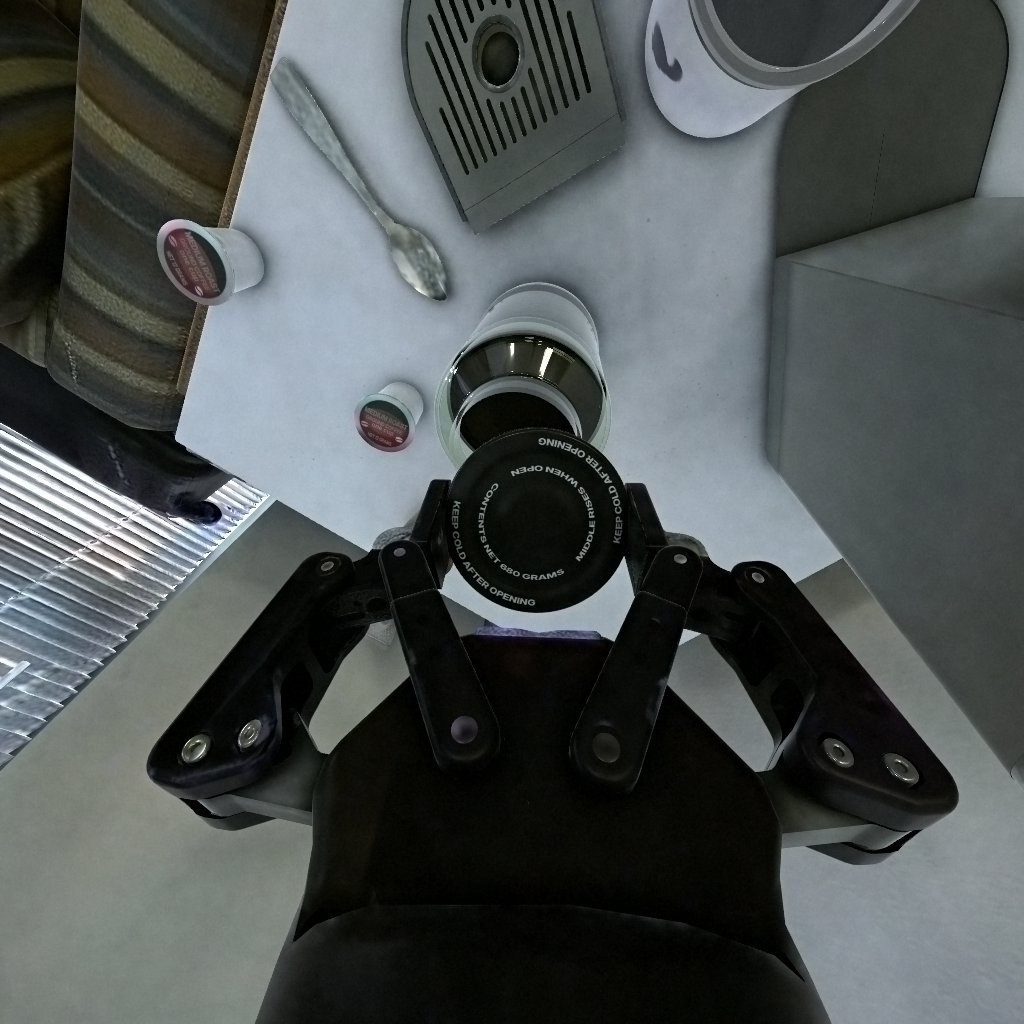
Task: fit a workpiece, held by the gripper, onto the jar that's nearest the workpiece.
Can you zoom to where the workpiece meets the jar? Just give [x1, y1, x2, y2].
[310, 330, 720, 740]
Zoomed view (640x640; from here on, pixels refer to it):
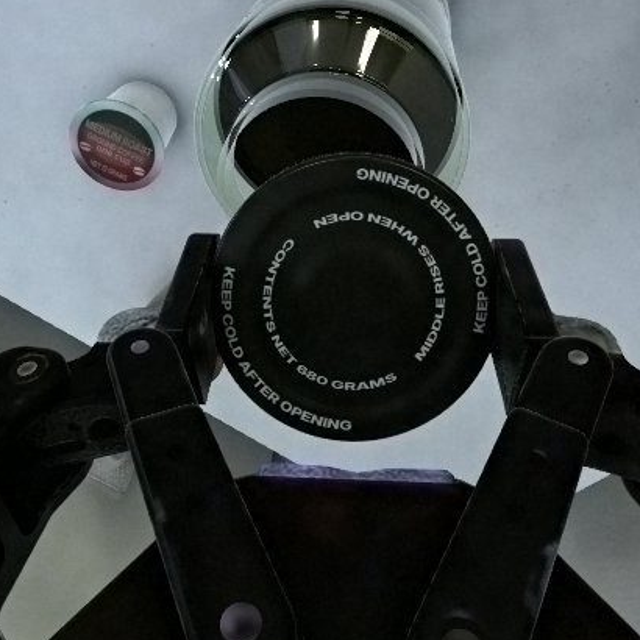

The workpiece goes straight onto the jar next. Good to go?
No. Swing the workpiece's back end 27° away from the camera, pivoting on its leading end. Move the workpiece 12.5 mm left and 3.5 mm towards the camera. Then guide it straight on.

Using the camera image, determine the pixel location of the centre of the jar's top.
(319, 191)

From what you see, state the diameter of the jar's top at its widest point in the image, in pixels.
212 px

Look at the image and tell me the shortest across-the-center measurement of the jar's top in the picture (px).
187 px

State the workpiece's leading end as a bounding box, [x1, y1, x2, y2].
[212, 152, 495, 430]

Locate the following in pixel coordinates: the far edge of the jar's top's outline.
(308, 276)

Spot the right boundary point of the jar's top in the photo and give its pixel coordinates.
(424, 207)

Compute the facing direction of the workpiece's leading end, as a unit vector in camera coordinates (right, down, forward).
[0.04, -0.15, 0.99]

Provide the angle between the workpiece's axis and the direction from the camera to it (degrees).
10°

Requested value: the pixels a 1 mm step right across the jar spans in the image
3.5

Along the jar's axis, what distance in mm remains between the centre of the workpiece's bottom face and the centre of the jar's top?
42.2 mm

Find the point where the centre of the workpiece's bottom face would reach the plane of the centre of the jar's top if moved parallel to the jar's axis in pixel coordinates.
(360, 208)

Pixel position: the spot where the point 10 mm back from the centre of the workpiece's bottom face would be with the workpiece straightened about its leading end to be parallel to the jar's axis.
(350, 322)

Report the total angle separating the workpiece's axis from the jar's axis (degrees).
27°
